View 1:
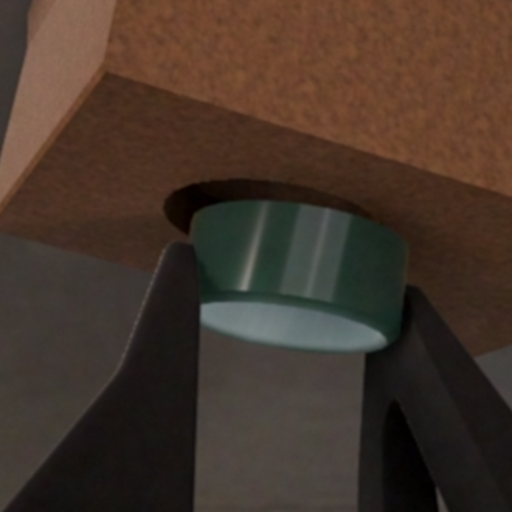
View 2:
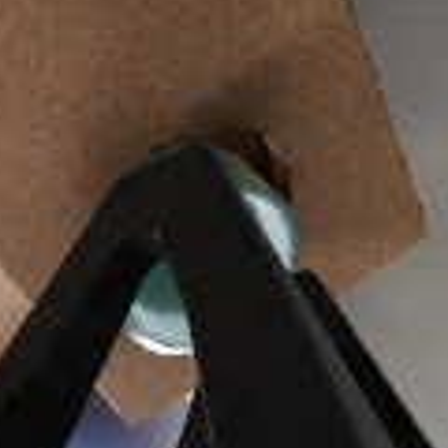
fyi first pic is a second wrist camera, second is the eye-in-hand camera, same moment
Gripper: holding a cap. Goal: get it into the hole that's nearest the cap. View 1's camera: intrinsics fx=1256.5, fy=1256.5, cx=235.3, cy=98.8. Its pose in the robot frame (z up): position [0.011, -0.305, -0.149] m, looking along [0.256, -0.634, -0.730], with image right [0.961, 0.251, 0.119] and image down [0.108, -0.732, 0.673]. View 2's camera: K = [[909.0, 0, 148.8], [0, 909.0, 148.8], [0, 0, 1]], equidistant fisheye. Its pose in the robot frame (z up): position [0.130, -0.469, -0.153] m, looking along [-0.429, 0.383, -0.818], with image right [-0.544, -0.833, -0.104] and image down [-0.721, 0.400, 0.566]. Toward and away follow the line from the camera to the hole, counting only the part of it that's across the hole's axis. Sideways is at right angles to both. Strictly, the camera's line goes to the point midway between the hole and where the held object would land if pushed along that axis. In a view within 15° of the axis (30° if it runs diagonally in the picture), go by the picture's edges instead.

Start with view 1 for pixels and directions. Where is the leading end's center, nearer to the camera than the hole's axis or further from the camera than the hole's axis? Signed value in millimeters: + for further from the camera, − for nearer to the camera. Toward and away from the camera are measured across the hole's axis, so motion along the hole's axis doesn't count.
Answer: -3.9

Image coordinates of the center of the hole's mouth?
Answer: (273, 224)

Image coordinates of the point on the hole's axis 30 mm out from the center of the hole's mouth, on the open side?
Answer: (241, 454)

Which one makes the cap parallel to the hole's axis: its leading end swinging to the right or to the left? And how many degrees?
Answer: 0 deg

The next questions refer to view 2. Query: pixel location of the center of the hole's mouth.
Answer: (203, 213)

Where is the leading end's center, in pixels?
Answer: (177, 232)

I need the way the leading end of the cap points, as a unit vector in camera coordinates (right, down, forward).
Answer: [-0.38, -0.41, 0.83]

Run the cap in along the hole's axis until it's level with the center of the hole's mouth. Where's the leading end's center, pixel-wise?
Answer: (170, 222)

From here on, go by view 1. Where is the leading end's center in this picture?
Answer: (299, 237)

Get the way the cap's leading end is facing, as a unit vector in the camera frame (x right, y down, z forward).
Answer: [0.15, -0.91, 0.37]

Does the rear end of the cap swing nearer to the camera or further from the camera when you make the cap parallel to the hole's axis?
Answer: Nearer

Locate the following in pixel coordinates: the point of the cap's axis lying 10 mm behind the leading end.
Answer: (289, 313)

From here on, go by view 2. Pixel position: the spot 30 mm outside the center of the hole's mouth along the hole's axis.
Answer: (294, 336)

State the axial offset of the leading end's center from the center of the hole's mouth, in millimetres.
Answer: 2.7

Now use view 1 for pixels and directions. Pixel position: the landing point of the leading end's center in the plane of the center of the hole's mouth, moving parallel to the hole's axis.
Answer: (302, 217)
